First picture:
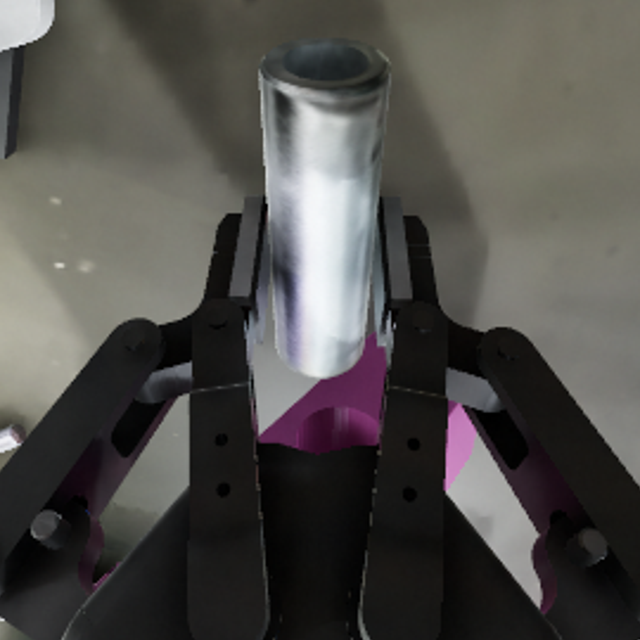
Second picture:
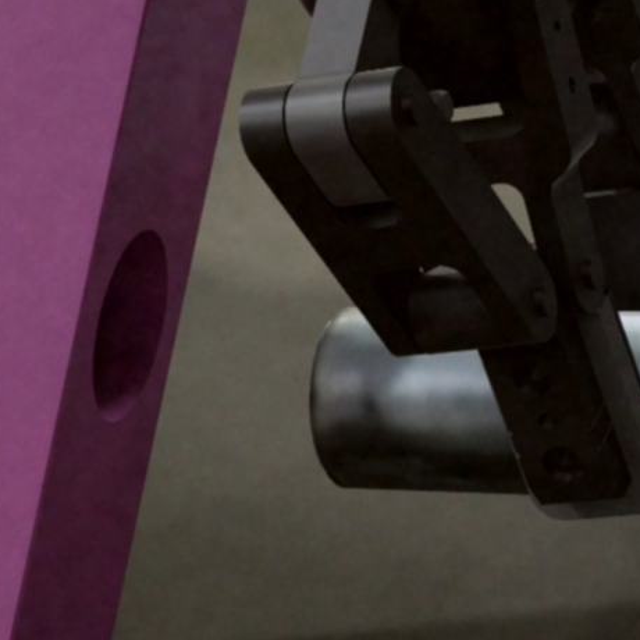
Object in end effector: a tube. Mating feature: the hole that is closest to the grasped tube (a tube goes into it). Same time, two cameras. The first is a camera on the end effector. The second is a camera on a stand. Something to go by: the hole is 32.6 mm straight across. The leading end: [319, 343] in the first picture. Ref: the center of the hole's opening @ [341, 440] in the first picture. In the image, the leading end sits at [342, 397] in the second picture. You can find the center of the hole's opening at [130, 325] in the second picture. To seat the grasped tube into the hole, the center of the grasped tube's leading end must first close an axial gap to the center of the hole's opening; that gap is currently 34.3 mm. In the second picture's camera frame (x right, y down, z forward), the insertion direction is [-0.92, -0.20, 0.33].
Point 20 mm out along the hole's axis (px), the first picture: [343, 399]
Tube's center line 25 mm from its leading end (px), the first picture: [320, 293]
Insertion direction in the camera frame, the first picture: [-0.01, 0.87, 0.48]
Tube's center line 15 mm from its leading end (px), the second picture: [426, 399]
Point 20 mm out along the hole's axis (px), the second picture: [243, 349]
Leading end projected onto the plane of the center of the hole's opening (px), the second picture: [151, 356]
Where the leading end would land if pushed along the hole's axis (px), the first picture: [317, 415]
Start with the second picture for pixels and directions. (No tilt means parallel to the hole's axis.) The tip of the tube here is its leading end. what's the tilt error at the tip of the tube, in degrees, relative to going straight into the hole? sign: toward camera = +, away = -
-7°
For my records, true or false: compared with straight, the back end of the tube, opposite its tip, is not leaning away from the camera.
True
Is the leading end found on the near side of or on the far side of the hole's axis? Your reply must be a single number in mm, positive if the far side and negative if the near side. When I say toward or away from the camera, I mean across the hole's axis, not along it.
14
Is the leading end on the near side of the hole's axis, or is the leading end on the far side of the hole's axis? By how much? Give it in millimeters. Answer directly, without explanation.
14 mm to the far side
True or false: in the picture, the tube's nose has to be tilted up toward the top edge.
True
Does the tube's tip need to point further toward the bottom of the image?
No
